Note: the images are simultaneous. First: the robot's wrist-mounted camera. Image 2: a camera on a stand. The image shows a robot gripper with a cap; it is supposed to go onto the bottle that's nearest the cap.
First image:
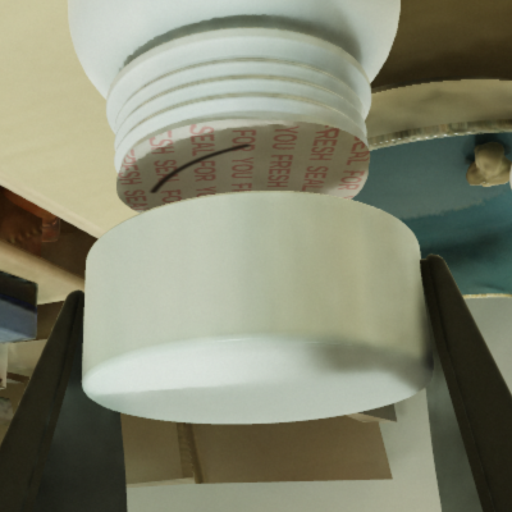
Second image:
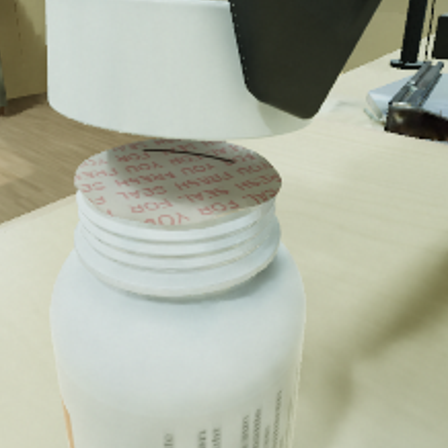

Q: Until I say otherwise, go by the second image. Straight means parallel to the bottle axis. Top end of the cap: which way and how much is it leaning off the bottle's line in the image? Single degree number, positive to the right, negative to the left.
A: 4°
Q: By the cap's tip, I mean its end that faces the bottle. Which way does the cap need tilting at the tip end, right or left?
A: Right
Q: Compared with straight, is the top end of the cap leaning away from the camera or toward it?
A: Away
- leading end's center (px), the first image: (251, 268)
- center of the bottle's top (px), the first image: (244, 185)
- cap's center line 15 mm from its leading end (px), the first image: (256, 376)
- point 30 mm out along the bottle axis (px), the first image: (255, 396)
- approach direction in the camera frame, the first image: [-0.04, -0.95, 0.32]
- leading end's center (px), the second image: (184, 101)
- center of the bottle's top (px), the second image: (176, 171)
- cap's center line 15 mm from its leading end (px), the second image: (190, 11)
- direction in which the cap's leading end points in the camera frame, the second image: [-0.08, 0.95, 0.31]
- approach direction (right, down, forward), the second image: [-0.01, 0.94, 0.35]
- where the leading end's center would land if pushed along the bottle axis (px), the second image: (185, 170)
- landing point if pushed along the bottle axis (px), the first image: (246, 180)
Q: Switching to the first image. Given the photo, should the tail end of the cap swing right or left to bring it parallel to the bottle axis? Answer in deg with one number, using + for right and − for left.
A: 0
